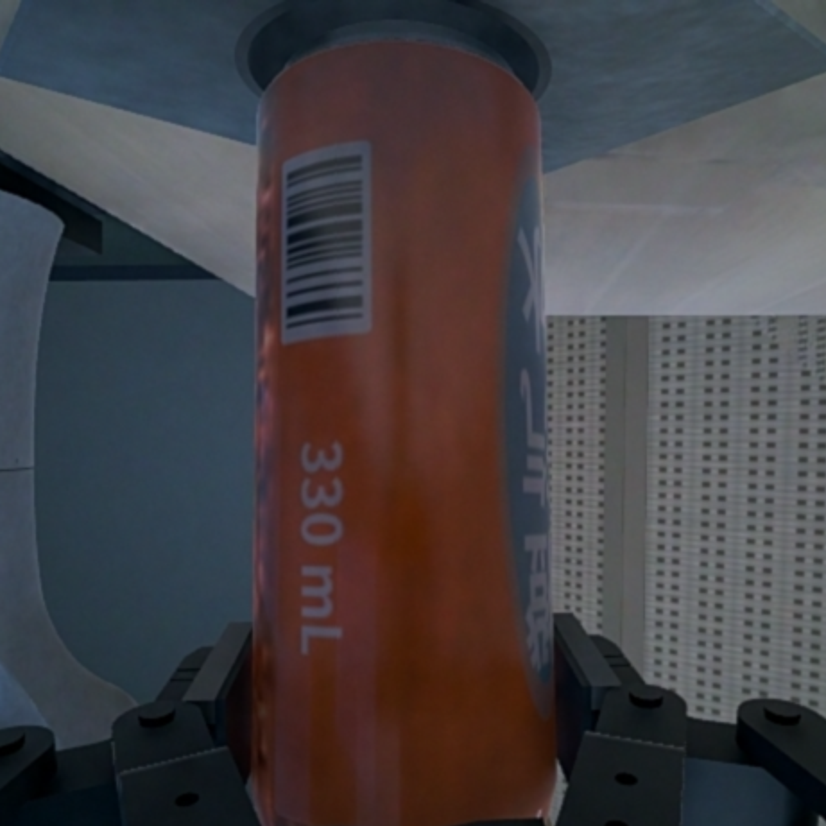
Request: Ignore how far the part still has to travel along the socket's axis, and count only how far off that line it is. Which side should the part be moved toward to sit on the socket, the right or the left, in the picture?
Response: left
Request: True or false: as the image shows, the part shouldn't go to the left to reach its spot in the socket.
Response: False
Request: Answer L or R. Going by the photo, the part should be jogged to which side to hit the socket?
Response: L
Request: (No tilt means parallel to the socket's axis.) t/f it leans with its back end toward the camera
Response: true
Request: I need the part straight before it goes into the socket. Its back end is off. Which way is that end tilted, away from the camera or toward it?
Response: Toward the camera.
